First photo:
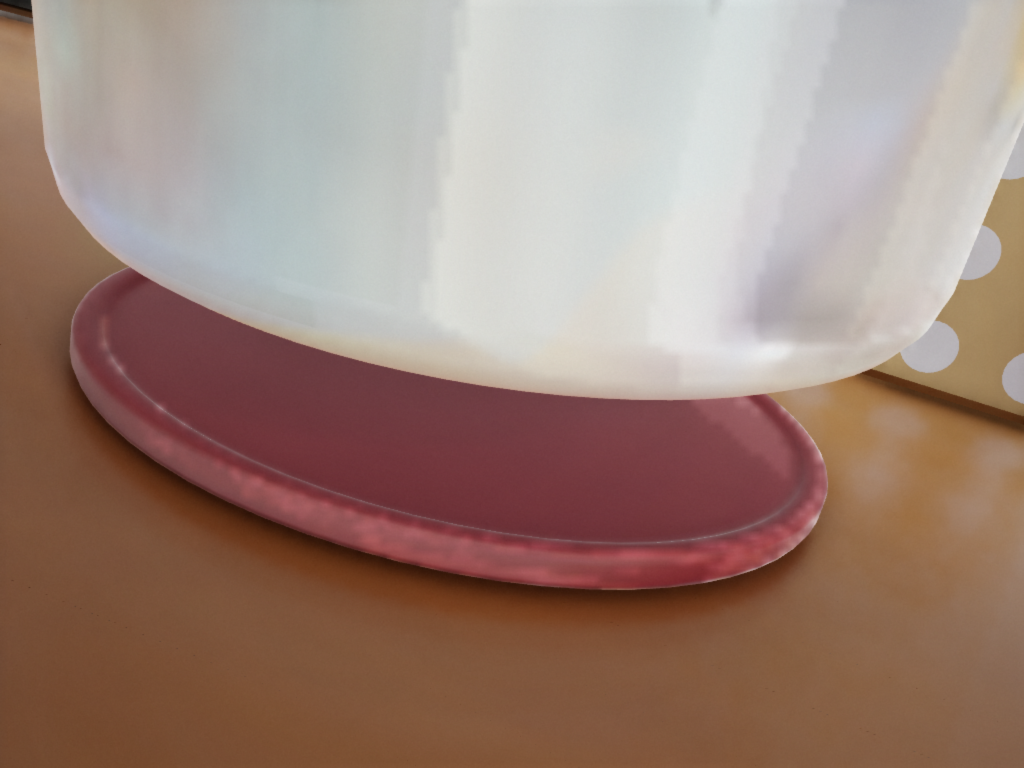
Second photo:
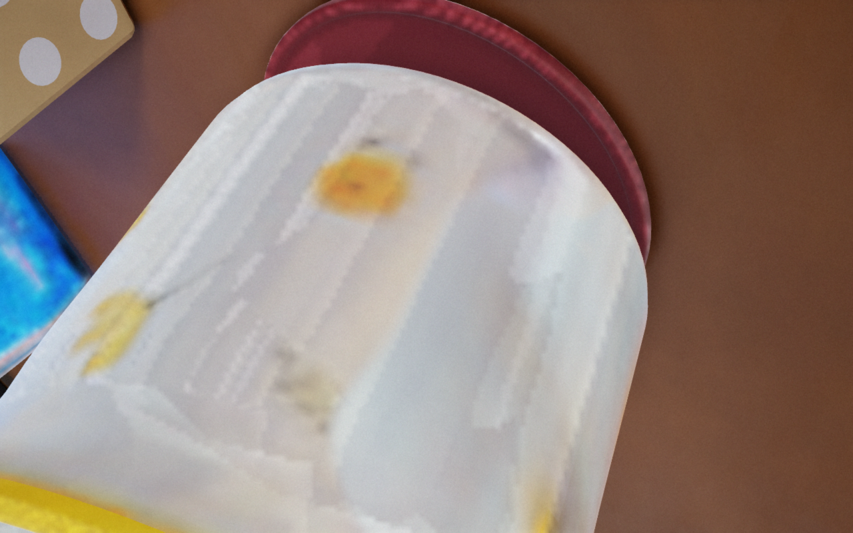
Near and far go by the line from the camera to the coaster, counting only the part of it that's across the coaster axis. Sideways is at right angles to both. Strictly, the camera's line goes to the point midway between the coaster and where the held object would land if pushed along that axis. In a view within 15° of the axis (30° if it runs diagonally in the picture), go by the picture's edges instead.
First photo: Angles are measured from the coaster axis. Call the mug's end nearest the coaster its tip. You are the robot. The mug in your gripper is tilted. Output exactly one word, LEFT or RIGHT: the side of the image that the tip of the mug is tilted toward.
RIGHT
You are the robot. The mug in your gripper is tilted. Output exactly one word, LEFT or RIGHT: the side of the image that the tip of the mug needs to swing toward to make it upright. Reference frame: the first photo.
LEFT
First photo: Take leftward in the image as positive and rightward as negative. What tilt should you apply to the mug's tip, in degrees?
5°
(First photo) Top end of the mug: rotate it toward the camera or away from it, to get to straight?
Away
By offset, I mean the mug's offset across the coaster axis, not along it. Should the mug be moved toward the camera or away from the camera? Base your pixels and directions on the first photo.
away from the camera
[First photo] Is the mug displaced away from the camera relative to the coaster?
No
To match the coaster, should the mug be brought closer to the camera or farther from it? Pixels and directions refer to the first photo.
Farther
